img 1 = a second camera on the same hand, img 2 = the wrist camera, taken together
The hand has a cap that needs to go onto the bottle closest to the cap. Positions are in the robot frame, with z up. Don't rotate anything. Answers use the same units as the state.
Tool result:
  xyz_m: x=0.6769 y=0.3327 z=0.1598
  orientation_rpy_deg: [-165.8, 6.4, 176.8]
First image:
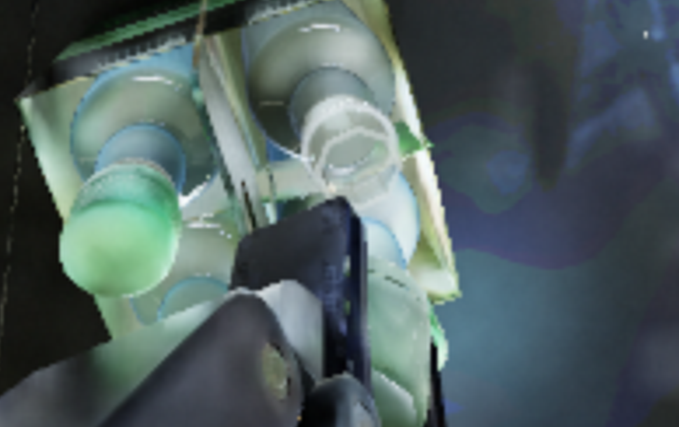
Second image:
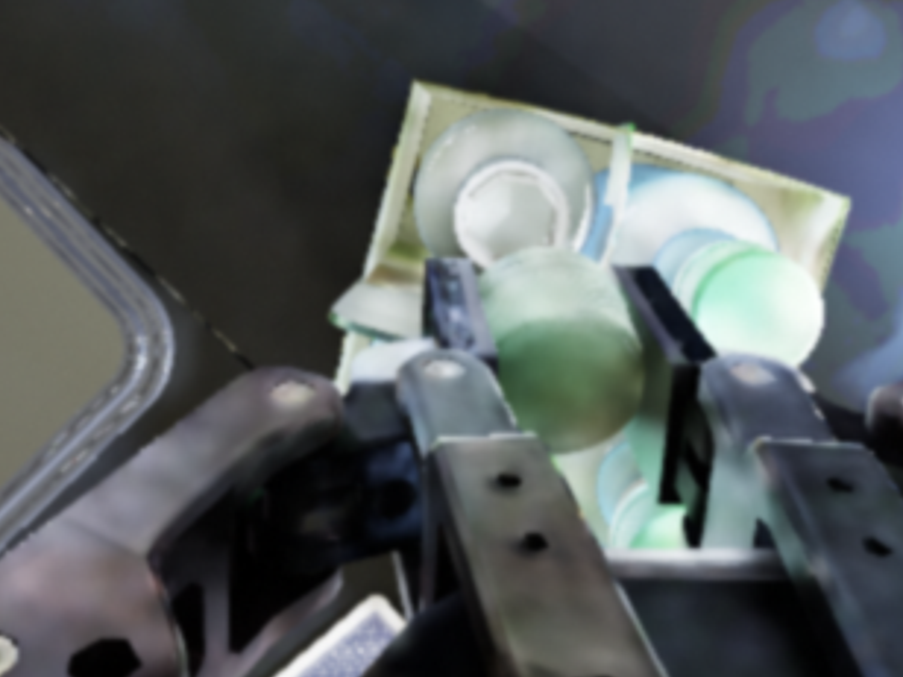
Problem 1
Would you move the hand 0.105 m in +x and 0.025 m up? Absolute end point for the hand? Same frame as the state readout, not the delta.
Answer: x=0.7819 y=0.3327 z=0.1848

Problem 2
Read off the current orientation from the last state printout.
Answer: [-165.8, 6.4, 176.8]
